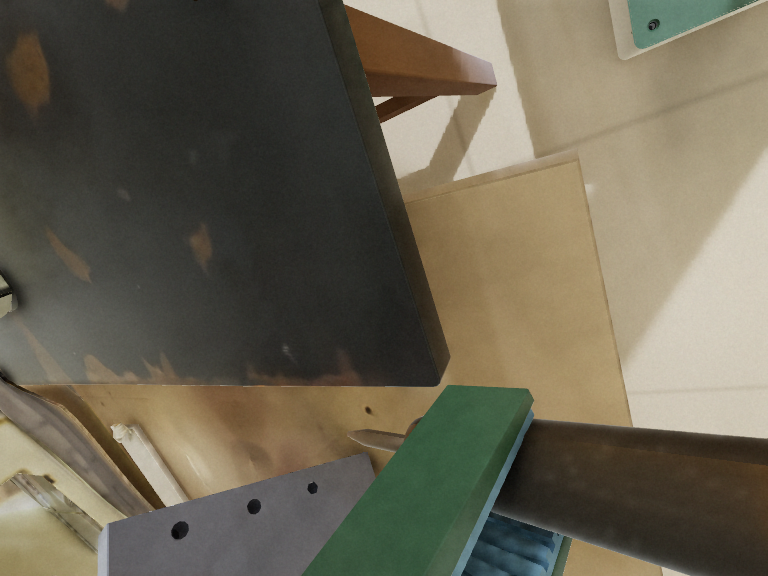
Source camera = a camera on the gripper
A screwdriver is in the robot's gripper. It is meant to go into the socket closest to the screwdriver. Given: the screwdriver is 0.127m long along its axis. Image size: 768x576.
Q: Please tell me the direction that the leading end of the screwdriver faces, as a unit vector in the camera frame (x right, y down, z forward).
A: [-0.64, 0.18, 0.75]

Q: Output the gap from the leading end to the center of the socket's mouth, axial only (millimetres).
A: 93

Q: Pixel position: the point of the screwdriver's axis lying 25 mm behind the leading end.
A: [392, 442]

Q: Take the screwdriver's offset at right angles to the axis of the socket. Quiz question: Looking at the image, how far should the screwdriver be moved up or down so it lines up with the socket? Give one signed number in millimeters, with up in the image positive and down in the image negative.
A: -4 mm

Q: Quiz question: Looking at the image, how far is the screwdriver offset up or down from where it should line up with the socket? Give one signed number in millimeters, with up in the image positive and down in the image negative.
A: +4 mm

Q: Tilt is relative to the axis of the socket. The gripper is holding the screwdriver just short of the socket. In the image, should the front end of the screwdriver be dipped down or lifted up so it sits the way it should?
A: down

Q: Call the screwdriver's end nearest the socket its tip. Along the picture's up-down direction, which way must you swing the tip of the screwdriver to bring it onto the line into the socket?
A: Downward

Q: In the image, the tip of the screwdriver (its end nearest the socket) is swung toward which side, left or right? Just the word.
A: left

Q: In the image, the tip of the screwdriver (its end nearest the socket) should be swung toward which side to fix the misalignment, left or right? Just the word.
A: right

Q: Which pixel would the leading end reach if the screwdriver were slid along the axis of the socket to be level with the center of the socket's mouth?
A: [255, 497]

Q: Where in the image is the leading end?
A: [349, 433]
